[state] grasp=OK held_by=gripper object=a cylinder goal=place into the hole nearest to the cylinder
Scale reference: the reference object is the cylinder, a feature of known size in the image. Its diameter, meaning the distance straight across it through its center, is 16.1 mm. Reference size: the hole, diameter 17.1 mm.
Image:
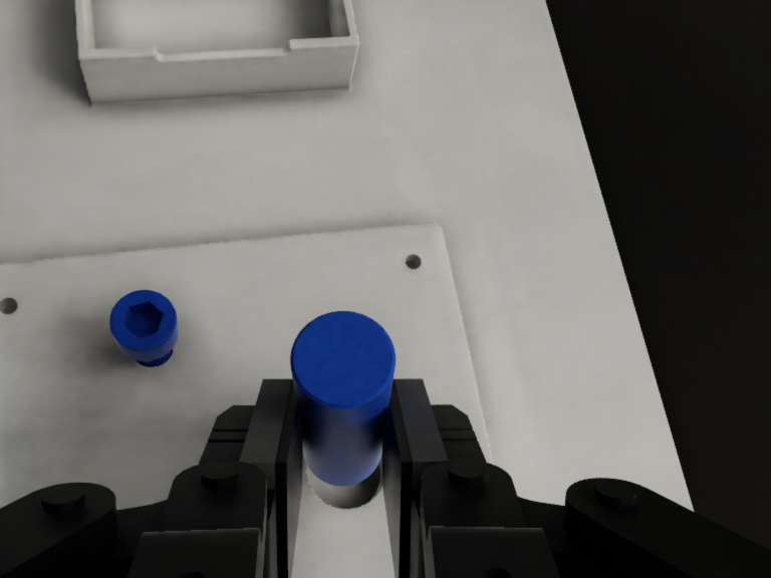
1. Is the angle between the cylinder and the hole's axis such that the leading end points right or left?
right

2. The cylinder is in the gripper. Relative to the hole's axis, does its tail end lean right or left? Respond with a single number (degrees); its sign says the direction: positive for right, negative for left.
-6.6

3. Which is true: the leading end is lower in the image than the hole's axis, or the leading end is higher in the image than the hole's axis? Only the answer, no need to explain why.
higher

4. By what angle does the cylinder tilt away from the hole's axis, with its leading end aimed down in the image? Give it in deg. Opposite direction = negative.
+5.2

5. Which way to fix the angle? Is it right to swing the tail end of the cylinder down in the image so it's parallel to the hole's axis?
yes
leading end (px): x=342, y=447
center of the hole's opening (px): x=346, y=467
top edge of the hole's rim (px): x=346, y=427
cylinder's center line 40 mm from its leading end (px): x=342, y=378
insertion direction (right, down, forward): [-0.16, 0.36, 0.92]
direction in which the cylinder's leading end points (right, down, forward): [-0.04, 0.44, 0.90]
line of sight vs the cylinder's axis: 15.9 deg
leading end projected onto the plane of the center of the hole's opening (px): x=337, y=456
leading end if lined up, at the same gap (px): x=352, y=458
